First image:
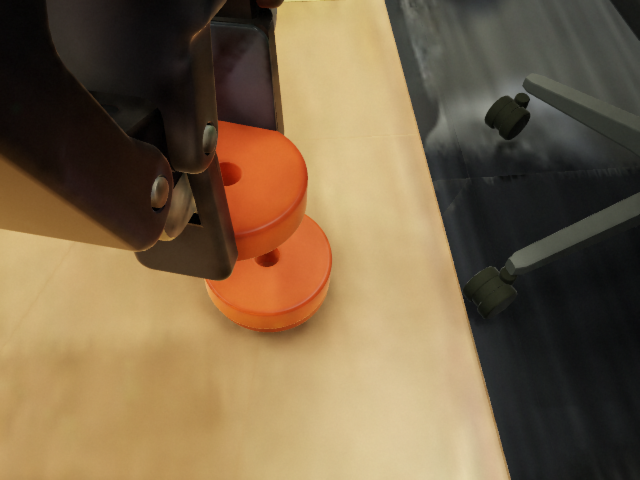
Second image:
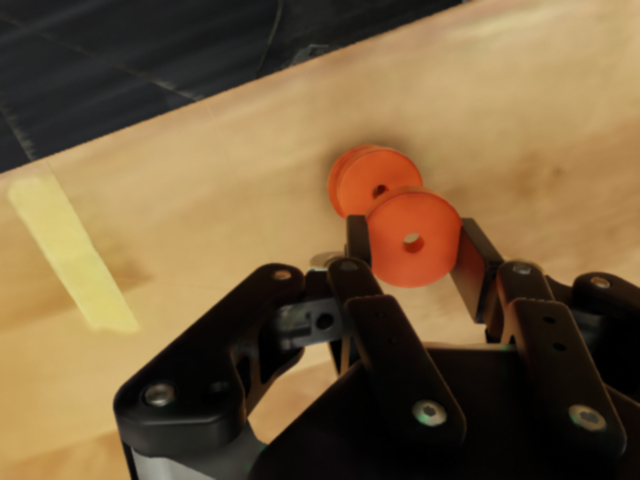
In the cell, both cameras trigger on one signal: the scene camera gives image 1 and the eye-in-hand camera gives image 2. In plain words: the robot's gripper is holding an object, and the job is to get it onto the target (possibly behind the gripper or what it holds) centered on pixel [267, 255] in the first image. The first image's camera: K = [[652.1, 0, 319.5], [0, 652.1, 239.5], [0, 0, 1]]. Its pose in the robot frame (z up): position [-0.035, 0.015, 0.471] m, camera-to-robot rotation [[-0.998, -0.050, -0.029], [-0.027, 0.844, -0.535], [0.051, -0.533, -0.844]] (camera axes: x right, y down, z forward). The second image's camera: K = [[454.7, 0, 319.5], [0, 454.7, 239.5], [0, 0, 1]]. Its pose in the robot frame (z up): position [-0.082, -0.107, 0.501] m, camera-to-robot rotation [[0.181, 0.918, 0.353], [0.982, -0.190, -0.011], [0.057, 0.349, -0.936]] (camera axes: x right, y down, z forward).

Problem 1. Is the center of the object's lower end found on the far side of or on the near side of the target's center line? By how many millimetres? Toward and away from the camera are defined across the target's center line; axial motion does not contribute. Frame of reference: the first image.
Near side, 2.3 mm
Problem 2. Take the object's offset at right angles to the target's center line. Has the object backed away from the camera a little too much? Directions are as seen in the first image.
No
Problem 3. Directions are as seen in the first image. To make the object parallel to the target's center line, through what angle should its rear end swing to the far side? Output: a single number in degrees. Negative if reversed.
-5.3
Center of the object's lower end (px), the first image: [229, 201]
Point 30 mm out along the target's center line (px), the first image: [265, 192]
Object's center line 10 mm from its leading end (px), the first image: [227, 173]
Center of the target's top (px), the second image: [381, 193]
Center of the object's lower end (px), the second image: [408, 232]
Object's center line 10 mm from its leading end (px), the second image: [412, 242]
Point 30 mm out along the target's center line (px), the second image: [396, 213]
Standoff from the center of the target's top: 30.3 mm
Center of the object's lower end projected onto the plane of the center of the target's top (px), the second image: [391, 209]
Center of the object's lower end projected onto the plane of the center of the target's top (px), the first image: [237, 265]
